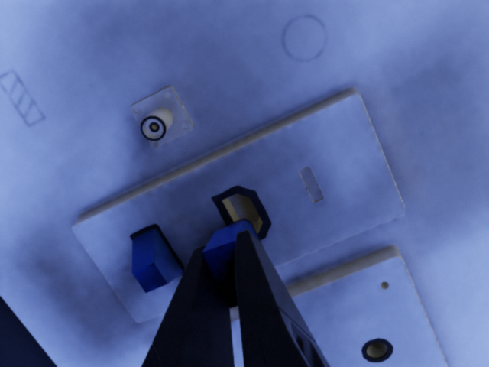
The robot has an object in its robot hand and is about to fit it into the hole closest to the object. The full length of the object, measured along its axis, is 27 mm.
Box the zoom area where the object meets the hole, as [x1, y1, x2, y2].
[180, 170, 320, 310]
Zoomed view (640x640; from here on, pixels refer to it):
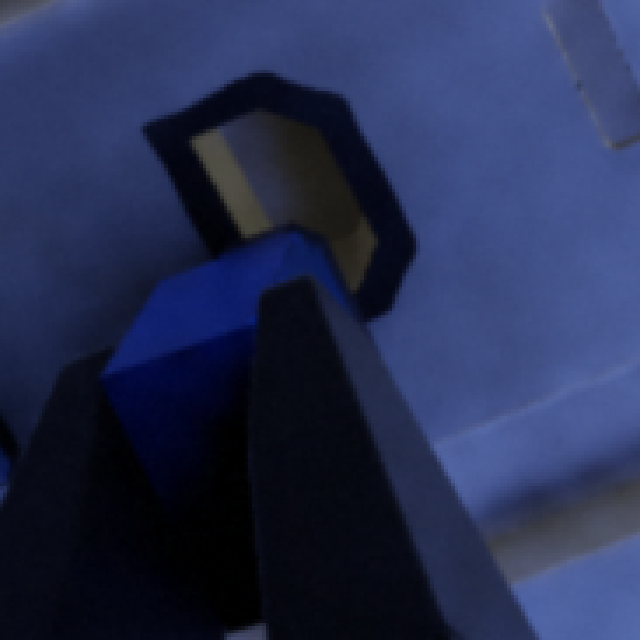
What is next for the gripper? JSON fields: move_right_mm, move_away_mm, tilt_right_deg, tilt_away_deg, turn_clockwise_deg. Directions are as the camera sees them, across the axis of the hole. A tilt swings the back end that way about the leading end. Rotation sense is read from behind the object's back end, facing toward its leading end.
{"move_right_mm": -1.9, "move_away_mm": -7.2, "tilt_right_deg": 11, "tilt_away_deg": 3, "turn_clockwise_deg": 0}
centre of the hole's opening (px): (291, 214)
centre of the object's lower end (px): (312, 319)
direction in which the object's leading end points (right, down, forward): [0.20, -0.31, 0.93]
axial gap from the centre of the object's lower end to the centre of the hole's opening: 4.4 mm
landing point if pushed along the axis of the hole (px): (313, 293)
